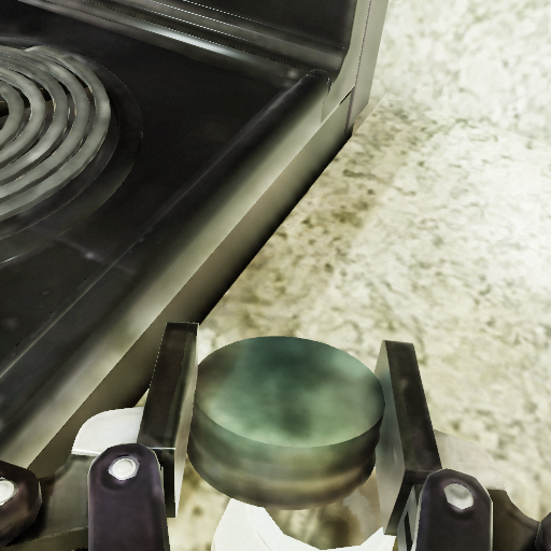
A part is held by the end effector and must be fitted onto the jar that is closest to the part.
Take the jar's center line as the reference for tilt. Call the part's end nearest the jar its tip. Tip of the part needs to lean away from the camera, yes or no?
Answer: Yes

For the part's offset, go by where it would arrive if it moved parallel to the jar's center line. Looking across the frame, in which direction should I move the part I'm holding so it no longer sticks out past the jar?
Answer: To the right.
